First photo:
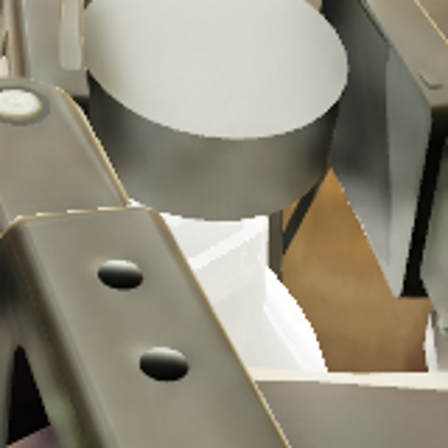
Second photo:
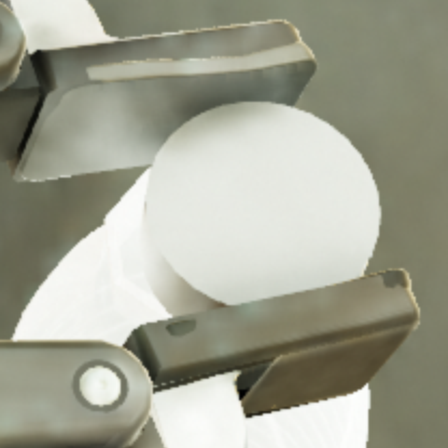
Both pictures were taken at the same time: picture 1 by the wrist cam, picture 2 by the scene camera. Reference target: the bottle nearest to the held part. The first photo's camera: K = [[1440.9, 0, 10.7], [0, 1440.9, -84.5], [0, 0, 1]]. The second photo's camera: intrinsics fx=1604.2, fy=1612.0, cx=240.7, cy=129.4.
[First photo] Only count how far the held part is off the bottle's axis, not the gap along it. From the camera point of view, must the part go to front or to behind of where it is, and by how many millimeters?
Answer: To front, 7.0 mm
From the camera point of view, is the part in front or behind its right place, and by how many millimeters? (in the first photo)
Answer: Behind, 7.0 mm
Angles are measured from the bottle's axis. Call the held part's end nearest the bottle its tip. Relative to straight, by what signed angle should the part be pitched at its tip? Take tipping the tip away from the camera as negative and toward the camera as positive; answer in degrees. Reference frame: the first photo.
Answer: -4°
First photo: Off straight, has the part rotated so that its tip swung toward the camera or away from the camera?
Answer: Toward the camera
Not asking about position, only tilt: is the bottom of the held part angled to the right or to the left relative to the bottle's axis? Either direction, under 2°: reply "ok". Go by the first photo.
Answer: ok
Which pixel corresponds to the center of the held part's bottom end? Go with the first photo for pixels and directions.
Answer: [197, 126]
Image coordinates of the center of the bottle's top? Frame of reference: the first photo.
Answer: [162, 181]
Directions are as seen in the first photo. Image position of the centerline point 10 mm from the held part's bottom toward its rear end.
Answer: [209, 59]
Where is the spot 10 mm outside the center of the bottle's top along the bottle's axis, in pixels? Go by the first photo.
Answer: [171, 119]
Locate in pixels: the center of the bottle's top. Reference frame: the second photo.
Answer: [195, 239]
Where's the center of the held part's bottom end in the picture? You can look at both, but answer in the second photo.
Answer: [251, 245]
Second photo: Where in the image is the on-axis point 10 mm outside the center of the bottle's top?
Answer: [197, 203]
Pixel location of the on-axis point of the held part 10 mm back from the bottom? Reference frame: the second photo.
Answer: [261, 210]
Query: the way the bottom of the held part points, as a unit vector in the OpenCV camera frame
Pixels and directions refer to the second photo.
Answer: [-0.13, 0.51, 0.85]
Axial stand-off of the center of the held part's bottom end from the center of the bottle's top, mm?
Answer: 2.4 mm
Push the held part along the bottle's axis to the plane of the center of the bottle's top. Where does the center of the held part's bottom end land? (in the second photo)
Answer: [250, 254]
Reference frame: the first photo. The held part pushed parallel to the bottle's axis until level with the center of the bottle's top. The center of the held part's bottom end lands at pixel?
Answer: [195, 141]
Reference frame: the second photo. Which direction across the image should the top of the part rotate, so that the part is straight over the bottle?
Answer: Left
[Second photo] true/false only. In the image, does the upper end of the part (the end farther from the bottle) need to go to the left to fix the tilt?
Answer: true
